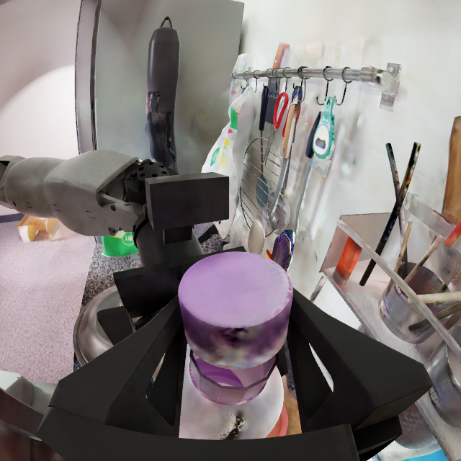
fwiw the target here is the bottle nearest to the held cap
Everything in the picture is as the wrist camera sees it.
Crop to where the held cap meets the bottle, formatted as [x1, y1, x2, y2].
[160, 260, 320, 420]
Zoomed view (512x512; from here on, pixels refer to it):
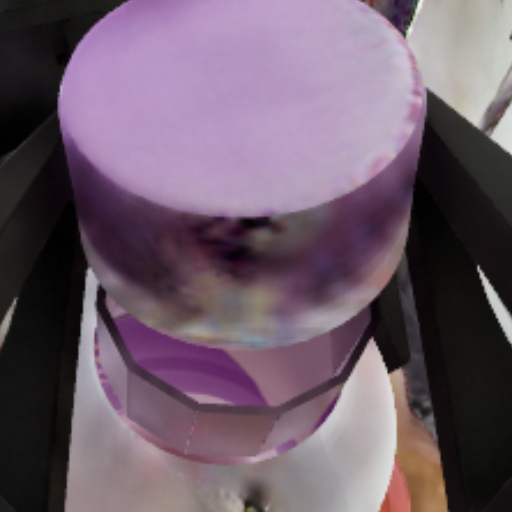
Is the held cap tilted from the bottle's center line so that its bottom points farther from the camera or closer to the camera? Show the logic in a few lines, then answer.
Bottom at [244, 208]
20 mm back along its center line: [242, 115]
If it were straight, that would be at [262, 125]
The difference has a component of 6.2 px farther from the camera
At about 5.77 px/mm, that's 6.2 / 5.77 = 1.1 mm
Its tail end leans asin(1.1 / 20) = 3° that way, so its bottom points closer to the camera
So: Closer
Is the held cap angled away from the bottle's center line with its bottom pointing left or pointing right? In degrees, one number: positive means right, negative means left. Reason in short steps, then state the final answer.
Bottom at [244, 208]
20 mm back along its center line: [242, 115]
If it were straight, that would be at [262, 125]
The difference has a component of 22.1 px left
At about 7.67 px/mm, that's 22.1 / 7.67 = 2.9 mm
Its tail end leans asin(2.9 / 20) = 8° that way, so its bottom points right
So: 8
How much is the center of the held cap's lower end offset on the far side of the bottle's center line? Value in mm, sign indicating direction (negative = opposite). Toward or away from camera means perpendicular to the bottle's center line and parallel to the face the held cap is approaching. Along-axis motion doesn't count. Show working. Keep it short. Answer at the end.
Bottom at [244, 208], bottle at [241, 284]
Gap along the axis ≈ 6.1 mm
Pushed straight on, it lands at [239, 229]
Its miss has a component of 53.7 px farther from the camera
Scale that way ≈ 5.55 px/mm
Offset = 53.7 / 5.55 = 9.7 mm
So: 9.7
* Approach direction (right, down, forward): [-0.10, 0.83, 0.55]
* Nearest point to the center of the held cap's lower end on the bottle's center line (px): [246, 265]
